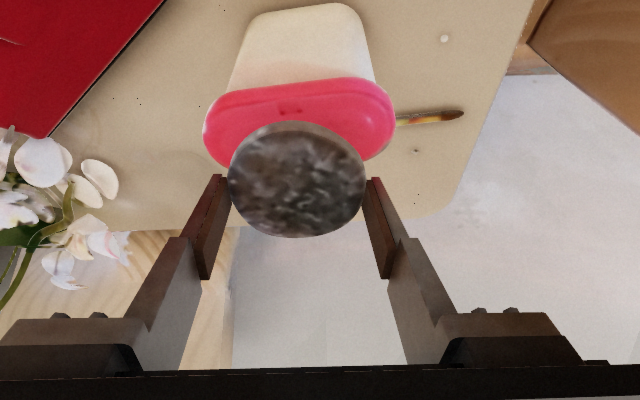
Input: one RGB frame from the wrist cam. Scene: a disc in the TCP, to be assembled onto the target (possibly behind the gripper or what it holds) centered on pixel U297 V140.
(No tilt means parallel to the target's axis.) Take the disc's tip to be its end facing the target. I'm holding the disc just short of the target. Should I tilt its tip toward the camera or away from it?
Toward the camera.
